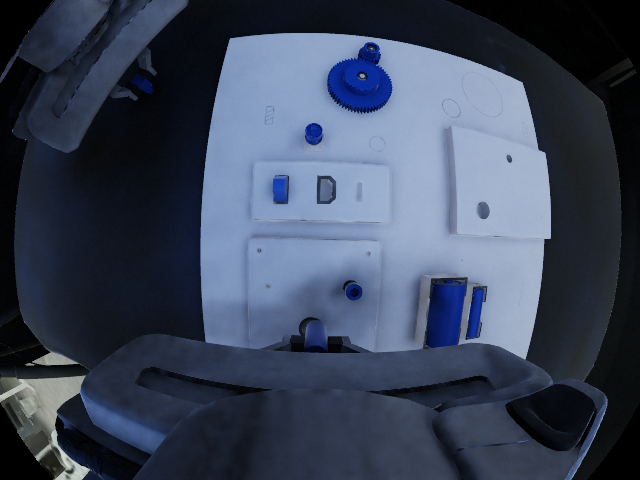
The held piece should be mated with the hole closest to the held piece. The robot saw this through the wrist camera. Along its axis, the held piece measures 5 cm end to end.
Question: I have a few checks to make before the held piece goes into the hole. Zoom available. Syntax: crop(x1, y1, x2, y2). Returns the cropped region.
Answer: crop(260, 290, 360, 390)
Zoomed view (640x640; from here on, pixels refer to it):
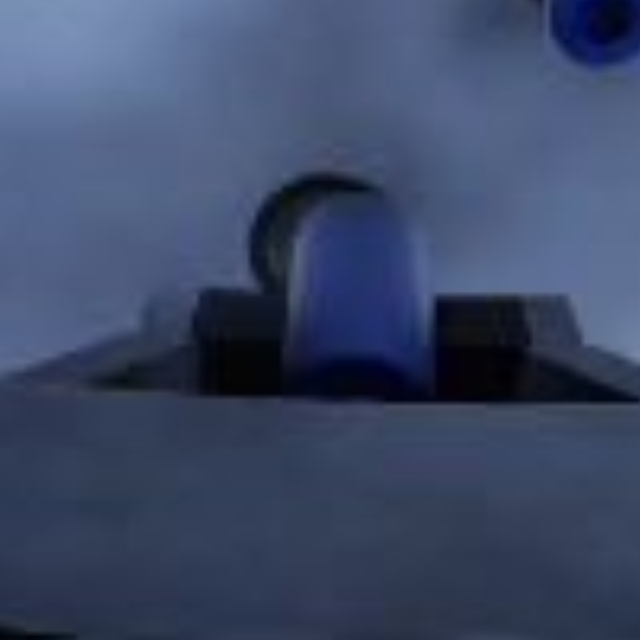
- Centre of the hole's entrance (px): x=330, y=251
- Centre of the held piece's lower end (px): x=358, y=248
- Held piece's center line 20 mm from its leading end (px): x=358, y=309
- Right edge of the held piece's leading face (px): x=422, y=249
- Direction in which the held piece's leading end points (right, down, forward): [-0.01, -0.01, 1.00]
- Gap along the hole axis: 8 mm
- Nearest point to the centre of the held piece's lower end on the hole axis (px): x=329, y=274
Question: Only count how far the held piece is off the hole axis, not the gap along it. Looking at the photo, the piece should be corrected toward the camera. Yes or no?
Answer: No
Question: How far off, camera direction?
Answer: 4 mm too close to the camera.
